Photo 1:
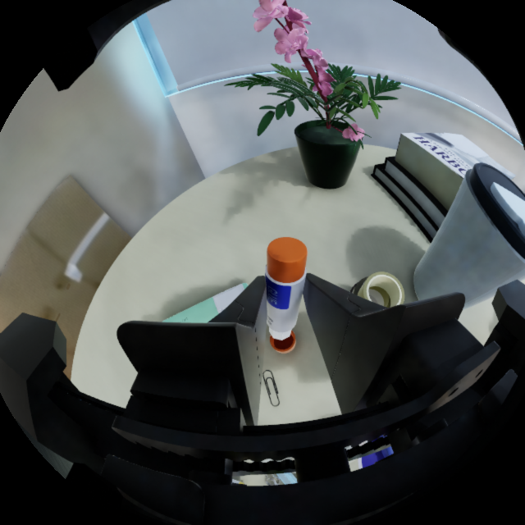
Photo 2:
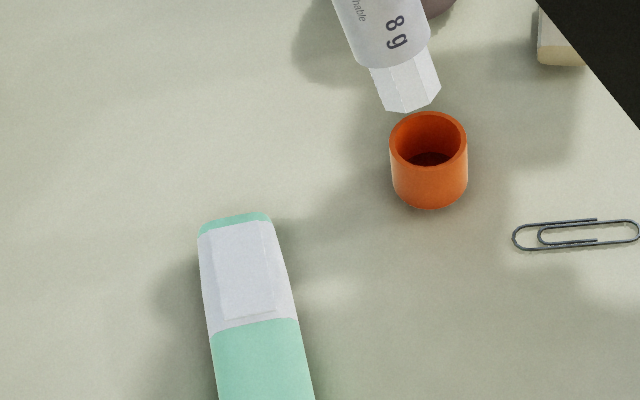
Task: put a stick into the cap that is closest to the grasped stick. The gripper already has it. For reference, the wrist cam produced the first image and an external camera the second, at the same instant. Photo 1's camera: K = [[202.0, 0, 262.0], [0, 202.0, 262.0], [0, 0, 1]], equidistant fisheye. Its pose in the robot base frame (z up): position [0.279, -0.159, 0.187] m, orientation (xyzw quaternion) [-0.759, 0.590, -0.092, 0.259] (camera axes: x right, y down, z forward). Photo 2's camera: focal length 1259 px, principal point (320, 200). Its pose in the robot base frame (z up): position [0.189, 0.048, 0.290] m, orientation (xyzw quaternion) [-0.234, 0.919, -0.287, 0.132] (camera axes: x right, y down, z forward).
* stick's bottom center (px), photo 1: (280, 330)
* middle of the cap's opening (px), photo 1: (282, 339)
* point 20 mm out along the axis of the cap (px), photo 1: (280, 335)
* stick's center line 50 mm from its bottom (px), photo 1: (284, 288)
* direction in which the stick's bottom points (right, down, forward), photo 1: [0.03, 0.72, 0.69]
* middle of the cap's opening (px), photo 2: (427, 140)
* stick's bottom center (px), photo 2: (410, 92)
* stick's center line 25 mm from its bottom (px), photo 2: (382, 16)
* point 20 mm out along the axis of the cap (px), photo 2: (424, 92)
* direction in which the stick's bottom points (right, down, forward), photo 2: [0.33, 0.70, 0.63]
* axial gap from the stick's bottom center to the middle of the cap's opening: 19 mm
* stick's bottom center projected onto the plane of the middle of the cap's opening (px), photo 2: (414, 138)
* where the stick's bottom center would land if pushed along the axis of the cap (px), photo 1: (282, 334)
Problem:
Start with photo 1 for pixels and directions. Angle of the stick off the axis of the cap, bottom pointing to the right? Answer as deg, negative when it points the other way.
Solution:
-8
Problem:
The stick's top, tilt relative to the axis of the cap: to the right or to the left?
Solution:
right
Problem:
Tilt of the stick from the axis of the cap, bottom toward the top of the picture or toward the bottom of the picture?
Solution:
down
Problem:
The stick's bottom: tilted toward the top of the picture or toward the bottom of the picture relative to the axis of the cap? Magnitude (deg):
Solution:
down, 15°
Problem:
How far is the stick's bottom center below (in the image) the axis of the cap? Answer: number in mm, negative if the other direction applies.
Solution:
-4
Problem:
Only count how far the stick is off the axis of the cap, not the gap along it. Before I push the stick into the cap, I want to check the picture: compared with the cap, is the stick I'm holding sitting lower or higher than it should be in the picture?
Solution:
higher
